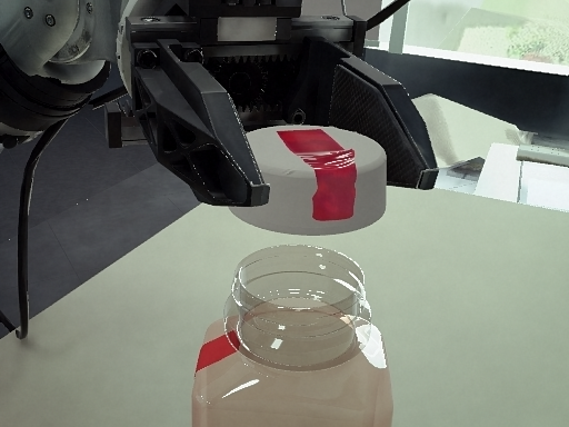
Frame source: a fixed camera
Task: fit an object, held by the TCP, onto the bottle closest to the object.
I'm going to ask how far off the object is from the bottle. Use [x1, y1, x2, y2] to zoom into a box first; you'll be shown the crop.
[180, 80, 470, 370]
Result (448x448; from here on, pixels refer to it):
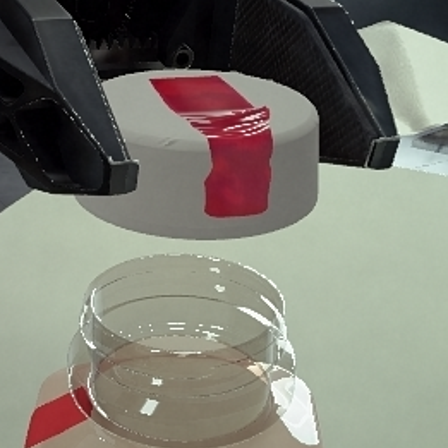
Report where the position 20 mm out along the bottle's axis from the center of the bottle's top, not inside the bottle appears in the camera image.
(190, 194)
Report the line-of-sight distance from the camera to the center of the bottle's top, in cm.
16.8 cm
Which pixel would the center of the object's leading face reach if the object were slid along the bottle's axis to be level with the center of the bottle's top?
(187, 303)
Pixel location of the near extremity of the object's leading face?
(191, 241)
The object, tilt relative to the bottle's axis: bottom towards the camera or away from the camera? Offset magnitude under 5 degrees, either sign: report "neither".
neither
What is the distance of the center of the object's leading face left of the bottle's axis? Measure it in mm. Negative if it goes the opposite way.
-0.6
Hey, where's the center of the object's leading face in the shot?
(194, 187)
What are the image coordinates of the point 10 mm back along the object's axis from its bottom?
(197, 129)
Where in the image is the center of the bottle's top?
(184, 298)
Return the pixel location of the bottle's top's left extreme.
(83, 292)
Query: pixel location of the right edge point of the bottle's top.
(286, 304)
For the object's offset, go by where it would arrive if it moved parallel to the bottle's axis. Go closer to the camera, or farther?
Farther.
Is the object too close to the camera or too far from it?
Too close
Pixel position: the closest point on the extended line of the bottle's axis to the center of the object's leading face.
(190, 183)
